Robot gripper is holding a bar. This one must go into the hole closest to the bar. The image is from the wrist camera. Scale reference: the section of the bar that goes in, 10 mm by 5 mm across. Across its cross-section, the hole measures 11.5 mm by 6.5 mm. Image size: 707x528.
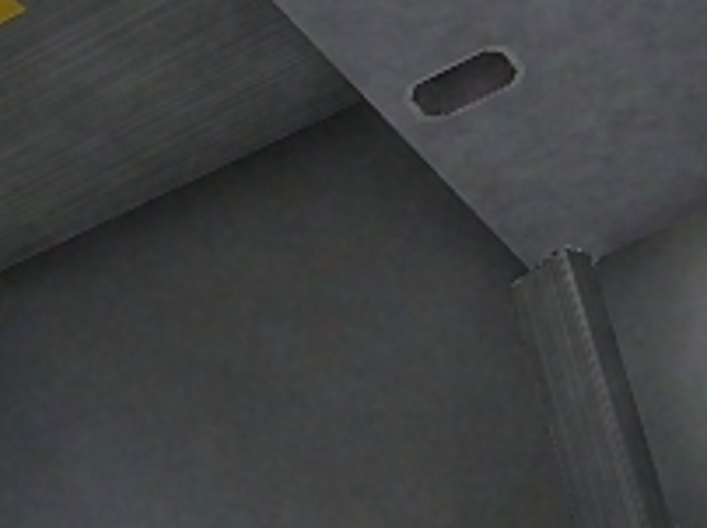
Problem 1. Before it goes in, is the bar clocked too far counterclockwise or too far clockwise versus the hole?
counterclockwise
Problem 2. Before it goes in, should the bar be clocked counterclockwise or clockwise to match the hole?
clockwise
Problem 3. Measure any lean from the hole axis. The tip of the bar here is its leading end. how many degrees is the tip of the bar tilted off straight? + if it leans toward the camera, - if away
+7°
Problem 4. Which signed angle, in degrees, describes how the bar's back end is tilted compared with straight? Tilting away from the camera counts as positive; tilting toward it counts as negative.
+7°
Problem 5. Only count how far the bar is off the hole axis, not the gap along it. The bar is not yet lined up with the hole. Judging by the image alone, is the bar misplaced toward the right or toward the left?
Toward the right
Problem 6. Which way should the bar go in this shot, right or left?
It should go left.
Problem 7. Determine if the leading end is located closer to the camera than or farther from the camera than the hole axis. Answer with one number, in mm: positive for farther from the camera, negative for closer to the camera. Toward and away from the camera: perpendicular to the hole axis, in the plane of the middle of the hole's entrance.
2.7
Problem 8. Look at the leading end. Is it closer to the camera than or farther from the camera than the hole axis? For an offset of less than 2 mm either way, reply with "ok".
Farther
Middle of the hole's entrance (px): (464, 84)
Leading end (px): (547, 266)
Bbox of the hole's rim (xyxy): [411, 50, 516, 117]
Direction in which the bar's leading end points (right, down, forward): [-0.27, -0.91, 0.30]
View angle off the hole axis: 50 degrees
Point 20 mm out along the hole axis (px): (501, 230)
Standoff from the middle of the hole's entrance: 23.9 mm
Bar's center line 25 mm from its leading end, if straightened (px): (601, 469)
